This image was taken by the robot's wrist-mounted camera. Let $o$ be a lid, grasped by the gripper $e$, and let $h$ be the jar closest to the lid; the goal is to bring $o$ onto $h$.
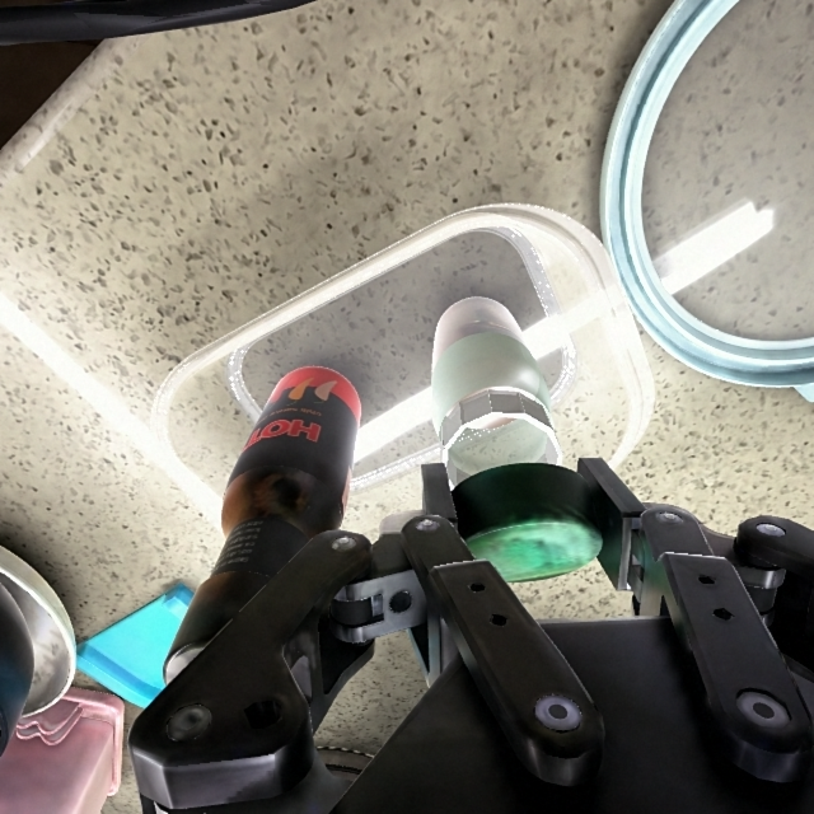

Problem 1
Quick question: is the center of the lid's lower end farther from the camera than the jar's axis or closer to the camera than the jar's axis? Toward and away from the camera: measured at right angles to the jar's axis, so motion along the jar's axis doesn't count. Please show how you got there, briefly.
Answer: Leading end at (516, 499), jar at (501, 464)
Gap along the axis ≈ 8.2 mm
Pushed straight on, it lands at (512, 482)
Its miss has a component of 19.8 px farther from the camera
Scale that way ≈ 2.7 px/mm
Offset = 19.8 / 2.7 = 7.3 mm
Answer: farther

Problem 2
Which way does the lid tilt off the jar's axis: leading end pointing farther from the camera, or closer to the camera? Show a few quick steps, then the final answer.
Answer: If it were straight, the lid would be seen about 39° from end-on
It's seen about 62° from end-on
Its tail end leans 62 - 39 = 23° farther from the camera, so its leading end points closer to the camera
Answer: closer
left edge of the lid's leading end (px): (445, 509)
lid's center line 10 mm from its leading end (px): (521, 531)
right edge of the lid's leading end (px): (590, 489)
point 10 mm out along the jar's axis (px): (505, 485)
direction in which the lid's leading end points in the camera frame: [-0.03, -0.79, 0.62]
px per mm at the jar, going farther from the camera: 2.8
